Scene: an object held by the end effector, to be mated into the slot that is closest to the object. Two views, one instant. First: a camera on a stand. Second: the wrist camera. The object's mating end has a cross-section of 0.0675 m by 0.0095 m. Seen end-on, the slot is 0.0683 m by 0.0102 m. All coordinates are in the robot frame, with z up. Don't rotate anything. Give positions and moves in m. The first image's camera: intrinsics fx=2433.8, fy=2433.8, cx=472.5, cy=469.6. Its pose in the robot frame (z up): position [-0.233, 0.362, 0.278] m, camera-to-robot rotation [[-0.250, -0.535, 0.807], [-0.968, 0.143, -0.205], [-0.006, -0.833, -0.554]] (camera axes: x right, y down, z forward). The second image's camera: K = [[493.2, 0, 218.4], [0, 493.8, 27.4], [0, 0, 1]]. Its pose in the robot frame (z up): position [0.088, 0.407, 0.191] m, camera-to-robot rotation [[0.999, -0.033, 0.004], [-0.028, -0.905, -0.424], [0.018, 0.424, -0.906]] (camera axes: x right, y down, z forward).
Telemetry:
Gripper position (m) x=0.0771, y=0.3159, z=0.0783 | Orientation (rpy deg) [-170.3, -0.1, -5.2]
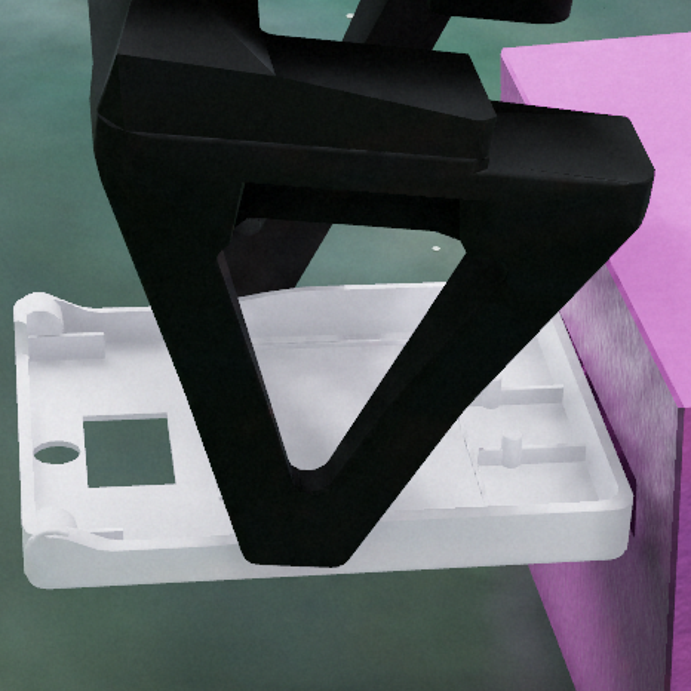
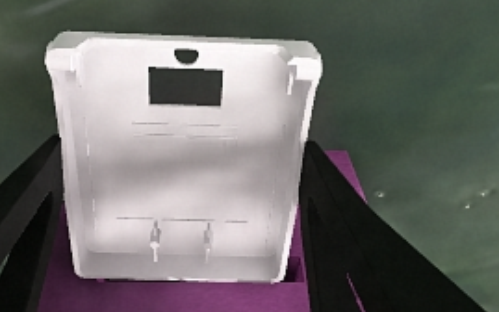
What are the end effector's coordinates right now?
x=0.0771, y=0.3159, z=0.0783
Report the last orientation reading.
[-170.3, -0.1, -5.2]
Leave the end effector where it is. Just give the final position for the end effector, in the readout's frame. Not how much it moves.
x=0.0771, y=0.3159, z=0.0783
